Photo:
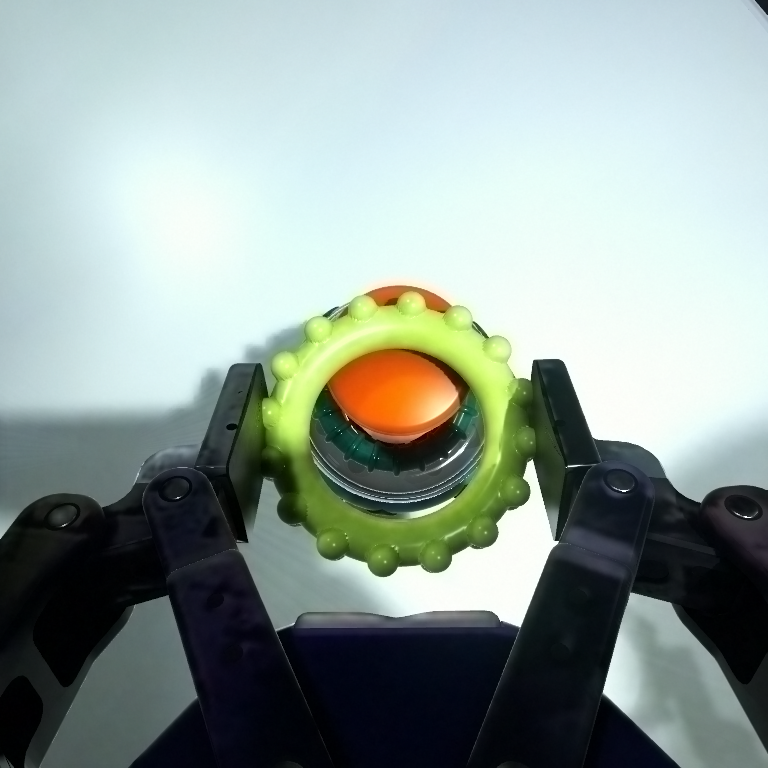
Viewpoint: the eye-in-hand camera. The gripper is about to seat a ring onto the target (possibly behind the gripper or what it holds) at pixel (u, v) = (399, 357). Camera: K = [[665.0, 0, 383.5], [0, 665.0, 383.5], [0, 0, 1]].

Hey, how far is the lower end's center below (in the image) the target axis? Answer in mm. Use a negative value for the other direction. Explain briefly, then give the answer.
Lower end at [396, 436], target at [399, 357]
Gap along the axis ≈ 4.9 mm
Pushed straight on, it lands at [396, 437]
Its miss has a component of 79.3 px down in the image
Scale that way ≈ 3.86 px/mm
Offset = 79.3 / 3.86 = 20.5 mm
So: 20.5
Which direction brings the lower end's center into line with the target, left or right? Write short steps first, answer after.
Lower end at [396, 436], target at [399, 357]
Gap along the axis ≈ 4.9 mm
Pushed straight on, it lands at [396, 437]
Its miss has a component of 3.3 px left
Scale that way ≈ 3.88 px/mm
Offset = 3.3 / 3.88 = 0.9 mm
So: right
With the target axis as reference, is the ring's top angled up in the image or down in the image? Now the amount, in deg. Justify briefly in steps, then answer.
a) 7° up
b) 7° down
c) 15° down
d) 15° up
Lower end at [396, 436]
10 mm back along its center line: [397, 429]
If it were straight, that would be at [397, 434]
The difference has a component of 5.3 px up in the image
At about 4.28 px/mm, that's 5.3 / 4.28 = 1.2 mm
Its top leans asin(1.2 / 10) = 7° that way, so its lower end points down in the image
So: a
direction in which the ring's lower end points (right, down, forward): [0.01, 0.24, 0.97]
